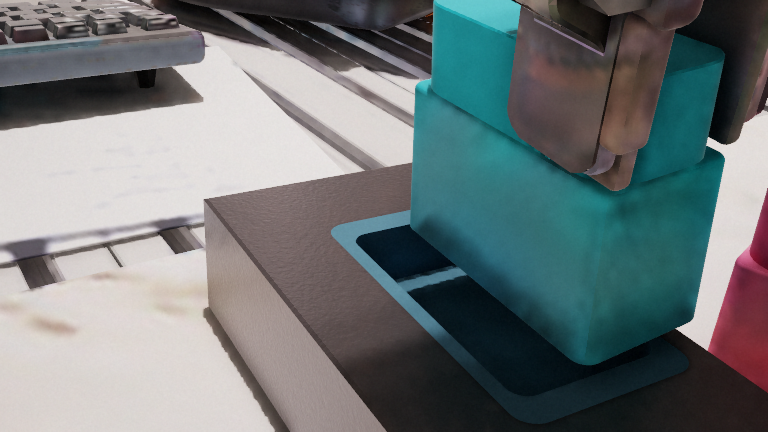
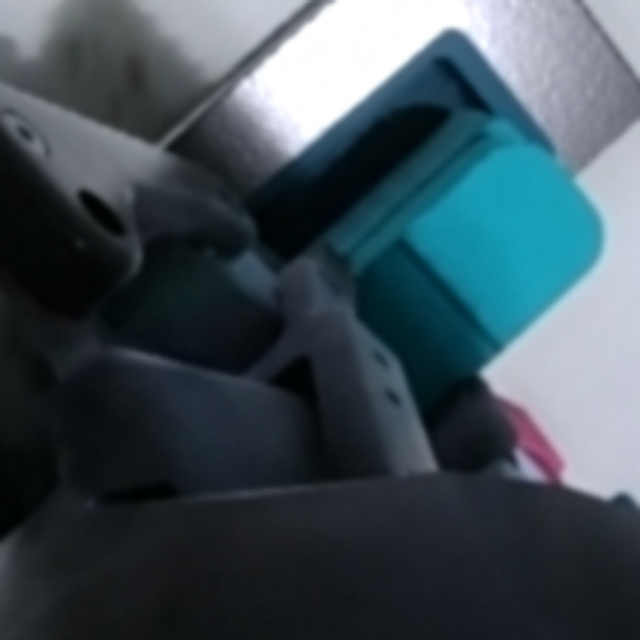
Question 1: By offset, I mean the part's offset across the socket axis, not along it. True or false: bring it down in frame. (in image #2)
False
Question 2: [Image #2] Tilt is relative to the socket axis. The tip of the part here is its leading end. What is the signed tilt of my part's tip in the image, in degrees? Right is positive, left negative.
3°
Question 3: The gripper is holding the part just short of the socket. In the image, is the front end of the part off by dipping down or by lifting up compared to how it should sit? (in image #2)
down
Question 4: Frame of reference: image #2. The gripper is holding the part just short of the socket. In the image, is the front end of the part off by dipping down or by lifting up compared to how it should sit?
down
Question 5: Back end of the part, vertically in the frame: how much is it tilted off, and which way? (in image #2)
3°, up
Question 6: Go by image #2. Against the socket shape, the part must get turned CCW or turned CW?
CW
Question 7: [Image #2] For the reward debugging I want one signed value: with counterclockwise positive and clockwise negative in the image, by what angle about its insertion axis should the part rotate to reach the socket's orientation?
-2°
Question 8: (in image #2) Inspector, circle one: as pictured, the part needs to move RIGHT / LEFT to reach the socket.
Left
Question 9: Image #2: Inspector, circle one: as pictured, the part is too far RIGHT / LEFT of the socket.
Right
